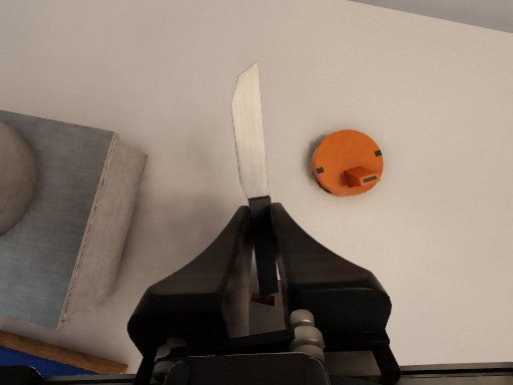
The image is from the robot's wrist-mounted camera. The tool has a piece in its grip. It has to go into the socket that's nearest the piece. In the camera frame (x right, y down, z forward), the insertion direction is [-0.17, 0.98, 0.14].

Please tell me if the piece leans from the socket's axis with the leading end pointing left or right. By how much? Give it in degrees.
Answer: 13.7 degrees right
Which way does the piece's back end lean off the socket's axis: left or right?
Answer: Left
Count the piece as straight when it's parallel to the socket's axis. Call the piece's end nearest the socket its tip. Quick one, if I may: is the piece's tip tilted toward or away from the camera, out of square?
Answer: Away
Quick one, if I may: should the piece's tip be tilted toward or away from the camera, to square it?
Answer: Toward
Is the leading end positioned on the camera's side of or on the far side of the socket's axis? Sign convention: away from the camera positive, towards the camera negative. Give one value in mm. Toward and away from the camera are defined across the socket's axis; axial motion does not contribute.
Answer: -0.1
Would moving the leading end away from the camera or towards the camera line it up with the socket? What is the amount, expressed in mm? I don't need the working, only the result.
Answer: 0.1 mm away
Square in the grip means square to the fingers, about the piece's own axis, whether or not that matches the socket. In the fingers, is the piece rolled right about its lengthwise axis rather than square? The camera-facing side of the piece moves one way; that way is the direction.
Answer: Yes
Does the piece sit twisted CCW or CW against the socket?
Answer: It sits twisted 13.3° CCW.
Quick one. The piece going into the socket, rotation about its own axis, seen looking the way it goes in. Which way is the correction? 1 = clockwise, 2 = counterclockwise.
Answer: 1
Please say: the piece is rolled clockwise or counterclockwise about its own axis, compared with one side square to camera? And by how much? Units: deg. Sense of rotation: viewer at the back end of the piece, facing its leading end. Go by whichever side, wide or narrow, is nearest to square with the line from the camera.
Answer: 8.2 degrees counterclockwise
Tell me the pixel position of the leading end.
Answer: (268, 290)
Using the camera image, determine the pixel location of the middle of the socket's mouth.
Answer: (263, 298)
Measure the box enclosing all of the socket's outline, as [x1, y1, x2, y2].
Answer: [250, 291, 275, 306]
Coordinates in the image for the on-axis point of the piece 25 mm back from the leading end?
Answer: (264, 256)
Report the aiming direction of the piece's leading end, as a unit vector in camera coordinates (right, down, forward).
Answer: [0.10, 0.96, 0.27]
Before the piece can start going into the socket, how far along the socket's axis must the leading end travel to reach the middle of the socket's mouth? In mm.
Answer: 6.2 mm
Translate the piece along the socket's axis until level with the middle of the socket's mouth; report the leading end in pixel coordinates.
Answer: (266, 299)
